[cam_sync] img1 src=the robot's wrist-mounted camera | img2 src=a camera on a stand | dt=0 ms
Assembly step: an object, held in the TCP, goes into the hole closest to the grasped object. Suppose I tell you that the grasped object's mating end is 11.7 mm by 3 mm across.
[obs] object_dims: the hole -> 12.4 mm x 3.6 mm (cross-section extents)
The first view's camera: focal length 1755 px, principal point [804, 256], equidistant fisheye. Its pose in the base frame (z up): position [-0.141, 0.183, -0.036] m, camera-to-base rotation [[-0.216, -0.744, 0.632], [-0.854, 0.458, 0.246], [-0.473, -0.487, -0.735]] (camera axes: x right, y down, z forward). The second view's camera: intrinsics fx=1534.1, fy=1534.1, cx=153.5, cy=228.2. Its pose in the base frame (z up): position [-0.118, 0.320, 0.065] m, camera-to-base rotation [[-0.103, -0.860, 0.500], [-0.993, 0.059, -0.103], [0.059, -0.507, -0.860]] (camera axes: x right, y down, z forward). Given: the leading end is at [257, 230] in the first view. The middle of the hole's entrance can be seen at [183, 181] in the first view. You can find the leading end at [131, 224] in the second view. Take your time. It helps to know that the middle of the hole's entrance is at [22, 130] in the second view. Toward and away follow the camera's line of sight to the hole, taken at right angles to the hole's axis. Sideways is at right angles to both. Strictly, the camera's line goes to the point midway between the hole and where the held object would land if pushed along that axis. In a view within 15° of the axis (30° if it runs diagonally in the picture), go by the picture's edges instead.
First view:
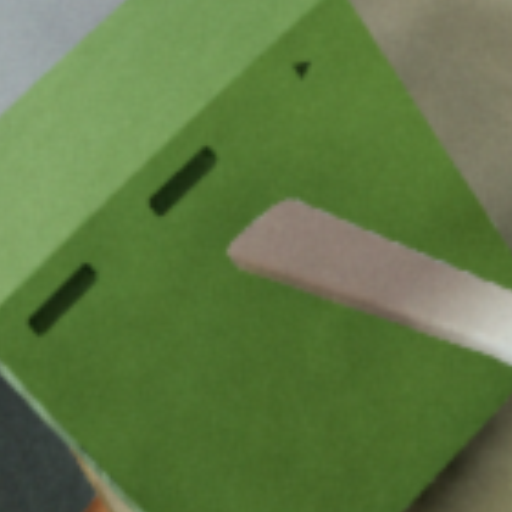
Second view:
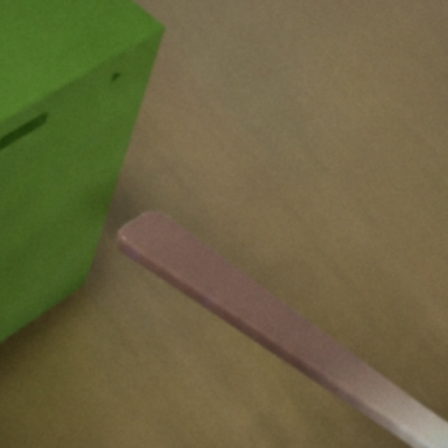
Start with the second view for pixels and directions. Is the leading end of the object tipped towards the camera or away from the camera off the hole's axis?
Away
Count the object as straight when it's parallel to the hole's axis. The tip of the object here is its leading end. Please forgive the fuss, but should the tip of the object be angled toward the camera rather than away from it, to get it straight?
Yes
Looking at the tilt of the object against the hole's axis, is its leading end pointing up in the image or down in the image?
Down
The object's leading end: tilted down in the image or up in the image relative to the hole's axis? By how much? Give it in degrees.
Down, 5.8°
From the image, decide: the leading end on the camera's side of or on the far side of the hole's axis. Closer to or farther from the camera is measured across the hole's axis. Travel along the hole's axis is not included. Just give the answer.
Camera's side
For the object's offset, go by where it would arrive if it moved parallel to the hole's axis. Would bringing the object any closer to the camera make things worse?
Yes
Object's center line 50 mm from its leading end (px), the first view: [458, 307]
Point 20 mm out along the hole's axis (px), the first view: [247, 218]
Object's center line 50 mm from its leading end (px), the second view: [364, 388]
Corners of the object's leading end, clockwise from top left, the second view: [113, 230], [152, 205], [149, 218], [109, 243]
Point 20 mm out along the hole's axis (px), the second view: [100, 199]
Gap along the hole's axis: 29 mm
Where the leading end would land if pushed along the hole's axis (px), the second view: [18, 124]
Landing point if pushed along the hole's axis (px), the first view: [164, 175]
